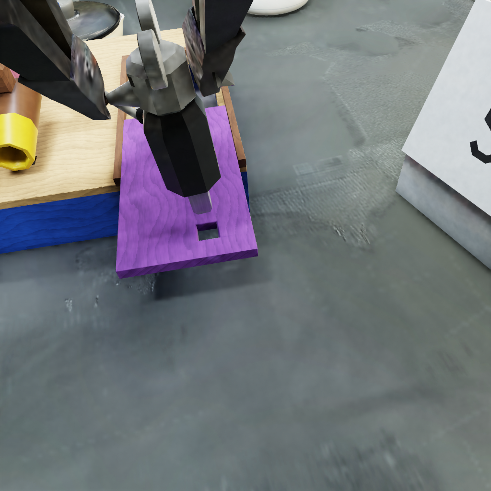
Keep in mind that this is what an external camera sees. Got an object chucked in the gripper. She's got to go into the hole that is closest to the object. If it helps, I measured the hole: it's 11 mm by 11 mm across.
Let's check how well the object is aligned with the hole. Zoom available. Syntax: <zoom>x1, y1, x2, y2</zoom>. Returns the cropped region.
<zoom>140, 140, 270, 270</zoom>
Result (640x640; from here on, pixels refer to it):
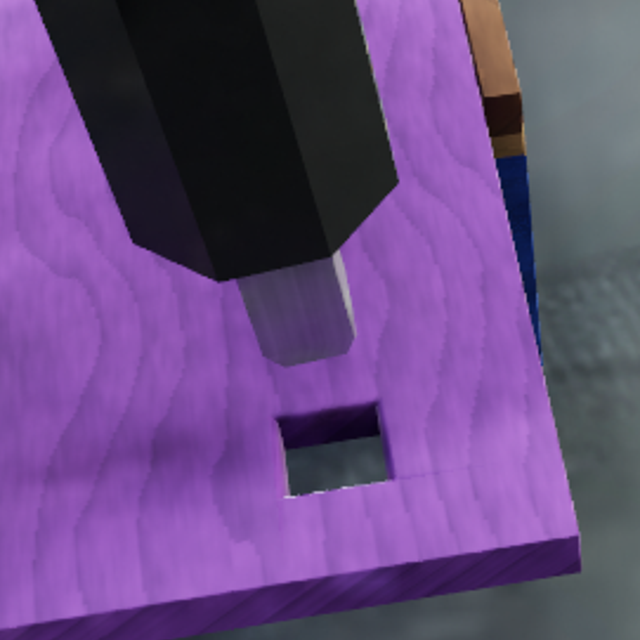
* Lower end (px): (312, 337)
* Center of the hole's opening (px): (331, 445)
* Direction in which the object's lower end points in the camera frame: [0.13, 0.58, 0.81]
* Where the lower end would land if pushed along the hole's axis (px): (327, 414)
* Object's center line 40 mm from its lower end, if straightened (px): (250, 28)

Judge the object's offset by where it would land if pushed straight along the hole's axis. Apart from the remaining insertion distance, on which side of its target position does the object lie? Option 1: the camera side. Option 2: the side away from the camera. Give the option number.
2

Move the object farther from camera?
No

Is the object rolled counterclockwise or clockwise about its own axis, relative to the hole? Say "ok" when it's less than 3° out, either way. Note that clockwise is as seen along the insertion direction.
ok

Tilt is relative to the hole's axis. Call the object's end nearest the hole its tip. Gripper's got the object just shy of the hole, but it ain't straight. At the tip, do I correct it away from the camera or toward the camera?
Toward

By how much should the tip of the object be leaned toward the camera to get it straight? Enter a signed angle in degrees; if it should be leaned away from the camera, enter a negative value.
3°

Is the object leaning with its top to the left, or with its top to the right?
Top to the left

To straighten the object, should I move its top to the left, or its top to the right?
Top to the right
